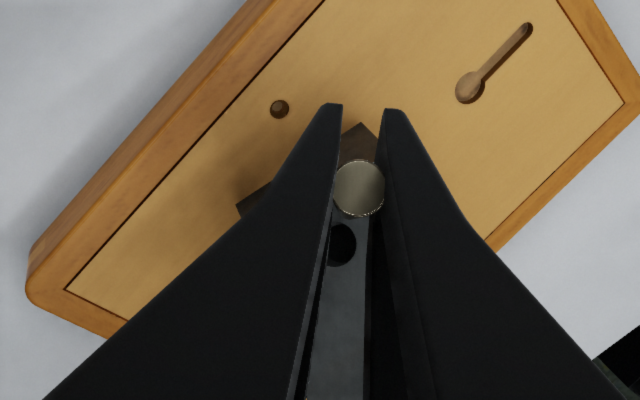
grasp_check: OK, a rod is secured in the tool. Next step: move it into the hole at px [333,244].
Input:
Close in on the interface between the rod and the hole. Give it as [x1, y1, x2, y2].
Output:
[230, 70, 430, 270]
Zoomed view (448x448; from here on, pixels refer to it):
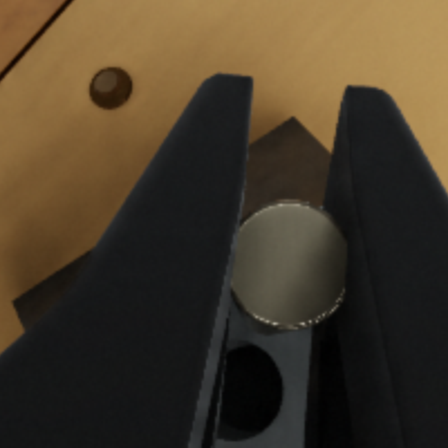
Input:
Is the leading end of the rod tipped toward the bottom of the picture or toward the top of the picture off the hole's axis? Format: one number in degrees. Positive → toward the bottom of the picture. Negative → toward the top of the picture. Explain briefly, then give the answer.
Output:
Leading end at [268, 306]
30 mm back along its center line: [281, 278]
If it were straight, that would be at [243, 283]
The difference has a component of 5.1 px toward the top of the picture
At about 15.03 px/mm, that's 5.1 / 15.03 = 0.3 mm
Its back end leans asin(0.3 / 30) = 1° that way, so its leading end points toward the bottom of the picture
=> 1
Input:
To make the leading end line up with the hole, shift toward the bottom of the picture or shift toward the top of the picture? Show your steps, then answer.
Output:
Leading end at [268, 306], hole at [232, 390]
Gap along the axis ≈ 3.6 mm
Pushed straight in, it lands at [270, 308]
Its miss has a component of 81.3 px toward the top of the picture
Scale that way ≈ 11.14 px/mm
Offset = 81.3 / 11.14 = 7.3 mm
=> down
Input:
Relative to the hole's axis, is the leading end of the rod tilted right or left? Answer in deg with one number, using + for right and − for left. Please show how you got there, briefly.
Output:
Leading end at [268, 306]
30 mm back along its center line: [281, 278]
If it were straight, that would be at [243, 283]
The difference has a component of 38.7 px right
At about 15.05 px/mm, that's 38.7 / 15.05 = 2.6 mm
Its back end leans asin(2.6 / 30) = 5° that way, so its leading end points left
=> -5
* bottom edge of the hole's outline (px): [232, 441]
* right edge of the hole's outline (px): [283, 390]
